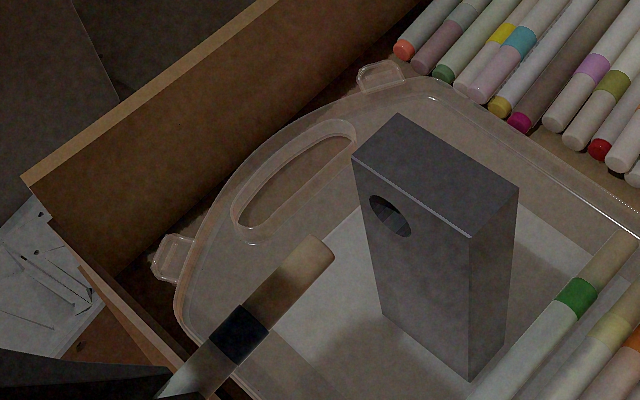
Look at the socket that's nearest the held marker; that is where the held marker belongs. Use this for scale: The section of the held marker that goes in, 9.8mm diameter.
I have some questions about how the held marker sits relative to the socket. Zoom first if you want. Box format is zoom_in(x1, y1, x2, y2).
zoom_in(220, 100, 460, 340)
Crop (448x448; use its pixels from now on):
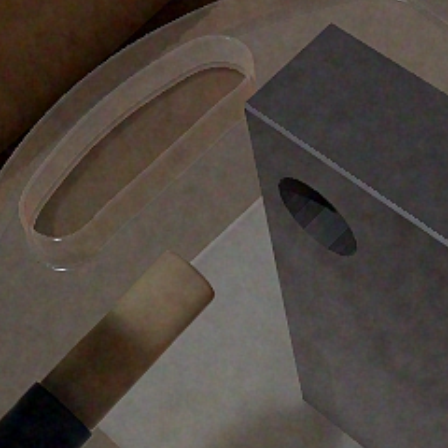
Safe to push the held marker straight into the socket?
Not yet. Tilt the held marker's back end 3 deg toward the top of the picture and 7 deg nearer to the camera, pivoting on its leading end. Shift the held marker 6.8 mm toward the bottom of the picture and 2.7 mm nearer to the camera. Then slide it straight in.
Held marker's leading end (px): (192,271)
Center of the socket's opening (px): (317,217)
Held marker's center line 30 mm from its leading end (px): (46,427)
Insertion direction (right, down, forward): [0.69, -0.65, 0.31]
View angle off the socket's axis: 69 deg
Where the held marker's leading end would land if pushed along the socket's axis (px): (279,188)
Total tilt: 7 deg
